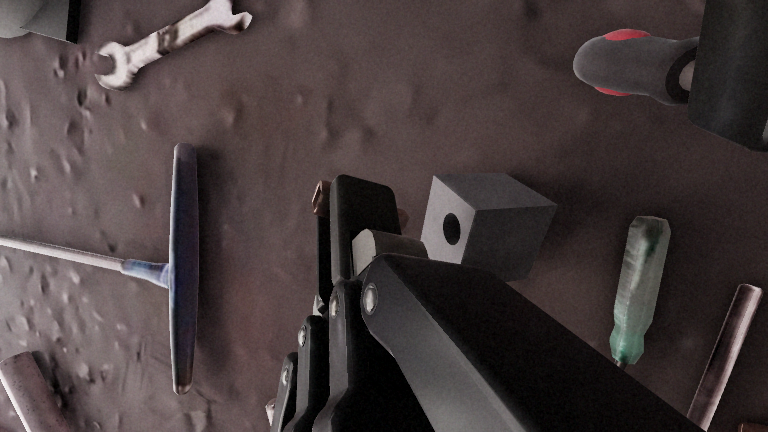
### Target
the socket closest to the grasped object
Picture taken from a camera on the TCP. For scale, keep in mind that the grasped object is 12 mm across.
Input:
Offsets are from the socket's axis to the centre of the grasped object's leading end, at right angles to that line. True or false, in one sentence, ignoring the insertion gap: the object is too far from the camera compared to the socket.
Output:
False, it is not too far from the camera.
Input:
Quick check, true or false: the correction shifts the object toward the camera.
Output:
False
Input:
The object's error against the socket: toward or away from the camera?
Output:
Toward
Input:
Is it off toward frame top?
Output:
Yes
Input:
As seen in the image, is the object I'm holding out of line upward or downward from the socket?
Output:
upward
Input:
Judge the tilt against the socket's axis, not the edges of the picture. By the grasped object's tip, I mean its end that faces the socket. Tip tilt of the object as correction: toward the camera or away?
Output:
As correction, the tip should be tilted 6° toward the camera.
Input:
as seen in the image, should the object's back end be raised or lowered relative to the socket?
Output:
it should be lowered.
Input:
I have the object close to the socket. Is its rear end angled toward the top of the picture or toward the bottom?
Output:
Top
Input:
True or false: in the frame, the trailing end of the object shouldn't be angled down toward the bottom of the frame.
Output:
False
